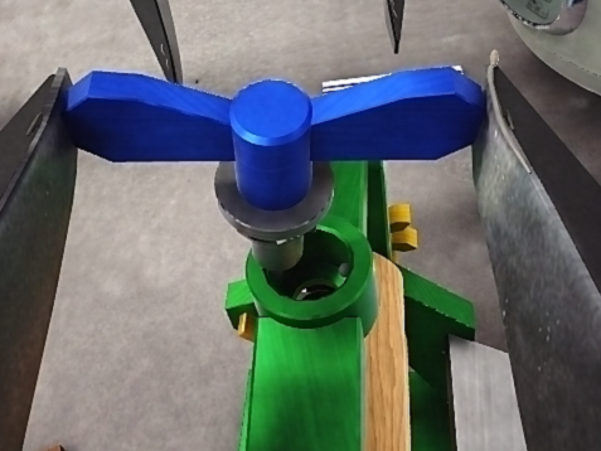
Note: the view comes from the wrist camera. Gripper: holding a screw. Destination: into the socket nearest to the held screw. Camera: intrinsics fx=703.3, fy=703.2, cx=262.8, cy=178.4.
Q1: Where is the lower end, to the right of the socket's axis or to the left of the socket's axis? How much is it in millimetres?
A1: left, 6.3 mm
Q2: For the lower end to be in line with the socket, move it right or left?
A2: right
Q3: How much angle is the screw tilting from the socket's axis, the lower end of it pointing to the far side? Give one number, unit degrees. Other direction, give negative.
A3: 9
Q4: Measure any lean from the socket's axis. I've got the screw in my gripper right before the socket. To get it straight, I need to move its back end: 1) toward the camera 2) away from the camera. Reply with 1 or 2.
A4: 2
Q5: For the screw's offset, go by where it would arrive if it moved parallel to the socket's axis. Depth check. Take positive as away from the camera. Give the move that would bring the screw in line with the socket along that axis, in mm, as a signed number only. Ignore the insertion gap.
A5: -4.0
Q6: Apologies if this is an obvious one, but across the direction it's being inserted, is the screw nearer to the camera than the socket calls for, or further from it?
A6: further
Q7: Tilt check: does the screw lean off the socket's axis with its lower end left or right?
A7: left
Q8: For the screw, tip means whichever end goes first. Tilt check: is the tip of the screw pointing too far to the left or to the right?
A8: left
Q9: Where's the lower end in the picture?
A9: (277, 251)
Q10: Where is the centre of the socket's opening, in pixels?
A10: (307, 261)
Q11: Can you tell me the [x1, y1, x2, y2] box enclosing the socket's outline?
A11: [265, 227, 350, 298]
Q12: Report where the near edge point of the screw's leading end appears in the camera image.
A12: (282, 273)
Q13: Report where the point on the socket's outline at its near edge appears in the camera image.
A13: (317, 297)
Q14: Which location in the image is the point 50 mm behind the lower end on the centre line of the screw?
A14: (271, 116)
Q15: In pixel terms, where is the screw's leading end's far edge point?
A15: (272, 229)
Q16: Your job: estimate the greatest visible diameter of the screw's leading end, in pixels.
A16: 51 px
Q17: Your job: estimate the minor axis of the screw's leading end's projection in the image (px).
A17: 45 px
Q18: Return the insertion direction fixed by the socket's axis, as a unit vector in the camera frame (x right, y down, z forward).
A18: [0.18, 0.65, 0.74]
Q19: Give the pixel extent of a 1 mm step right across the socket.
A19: 4.3
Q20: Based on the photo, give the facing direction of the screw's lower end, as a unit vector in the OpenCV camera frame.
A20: [0.04, 0.56, 0.83]
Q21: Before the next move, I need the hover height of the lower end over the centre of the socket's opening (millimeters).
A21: 1.3 mm
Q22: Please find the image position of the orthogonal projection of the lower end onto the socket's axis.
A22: (307, 258)
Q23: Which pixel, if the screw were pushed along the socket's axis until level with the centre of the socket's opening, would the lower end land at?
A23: (278, 254)
